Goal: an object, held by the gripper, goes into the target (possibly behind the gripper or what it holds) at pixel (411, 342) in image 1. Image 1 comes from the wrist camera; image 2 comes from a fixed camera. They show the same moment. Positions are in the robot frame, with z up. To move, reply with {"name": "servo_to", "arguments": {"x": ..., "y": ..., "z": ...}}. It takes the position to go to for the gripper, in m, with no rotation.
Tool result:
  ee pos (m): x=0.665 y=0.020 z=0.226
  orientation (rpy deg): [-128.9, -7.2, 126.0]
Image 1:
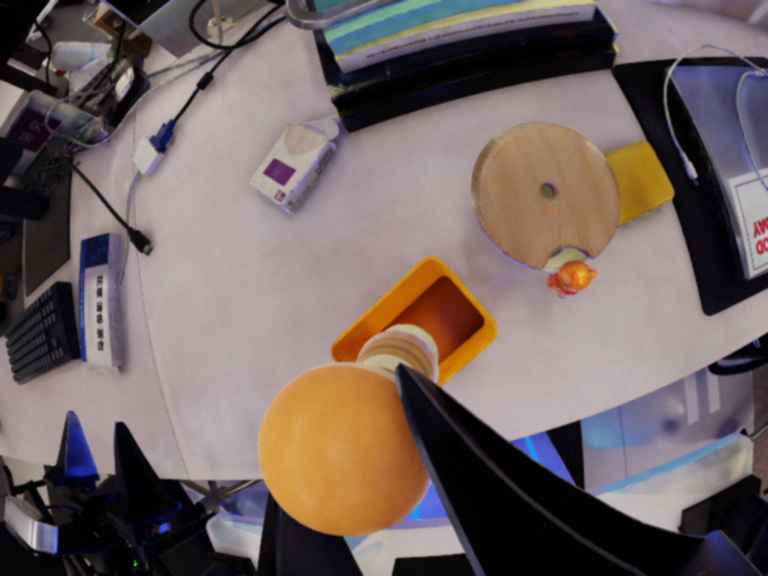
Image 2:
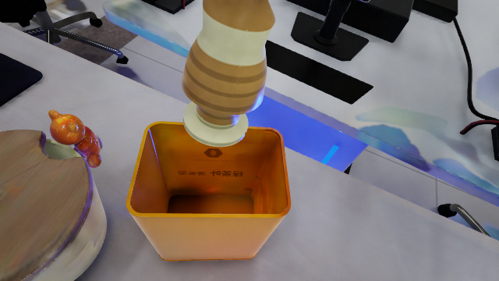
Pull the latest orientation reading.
[-128.9, -7.2, 126.0]
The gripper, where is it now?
x=0.665 y=0.020 z=0.226
